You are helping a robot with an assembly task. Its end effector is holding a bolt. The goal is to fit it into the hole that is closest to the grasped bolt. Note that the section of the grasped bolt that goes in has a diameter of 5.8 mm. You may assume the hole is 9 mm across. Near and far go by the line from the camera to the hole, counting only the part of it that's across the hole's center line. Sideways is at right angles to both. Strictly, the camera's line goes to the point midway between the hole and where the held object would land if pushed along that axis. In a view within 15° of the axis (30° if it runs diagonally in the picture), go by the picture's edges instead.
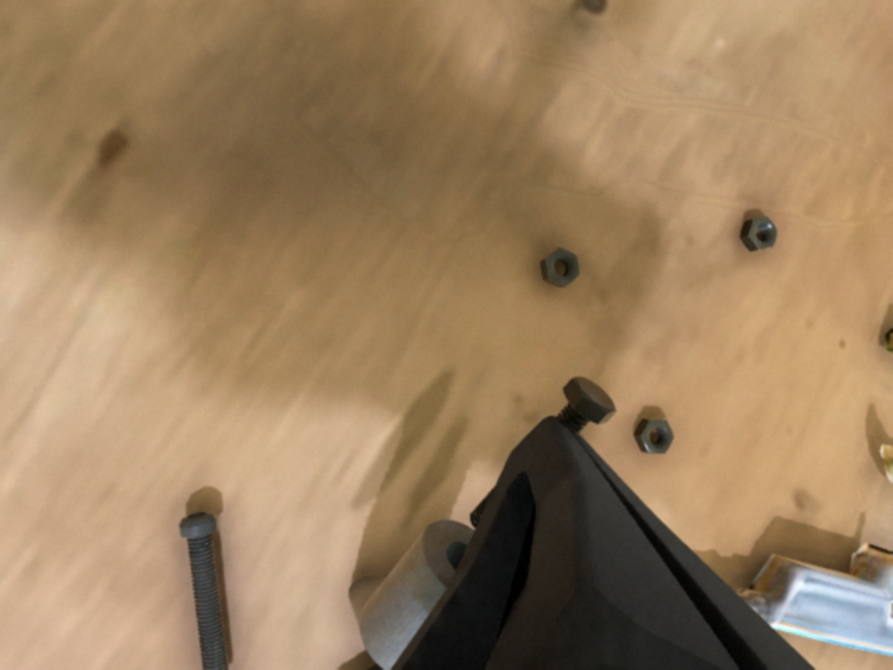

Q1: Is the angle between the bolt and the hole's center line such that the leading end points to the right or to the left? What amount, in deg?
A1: left, 1 deg
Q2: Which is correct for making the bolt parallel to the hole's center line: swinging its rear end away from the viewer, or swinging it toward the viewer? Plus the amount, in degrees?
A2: toward, 3 deg
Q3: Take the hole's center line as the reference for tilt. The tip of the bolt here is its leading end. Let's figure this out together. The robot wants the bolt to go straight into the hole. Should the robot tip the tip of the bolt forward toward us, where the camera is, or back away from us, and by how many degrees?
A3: Back away from us, 3 degrees.
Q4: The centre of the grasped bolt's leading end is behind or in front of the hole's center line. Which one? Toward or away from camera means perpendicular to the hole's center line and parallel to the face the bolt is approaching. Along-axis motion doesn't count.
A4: behind
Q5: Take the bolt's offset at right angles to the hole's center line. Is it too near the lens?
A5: No
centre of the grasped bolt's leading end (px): [479, 523]
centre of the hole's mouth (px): [464, 559]
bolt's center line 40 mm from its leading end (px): [592, 396]
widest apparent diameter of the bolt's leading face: 27 px
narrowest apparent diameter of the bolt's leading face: 14 px
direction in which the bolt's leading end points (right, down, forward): [-0.55, 0.75, 0.38]
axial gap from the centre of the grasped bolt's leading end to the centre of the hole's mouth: 5.0 mm
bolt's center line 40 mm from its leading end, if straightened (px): [587, 396]
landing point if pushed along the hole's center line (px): [467, 537]
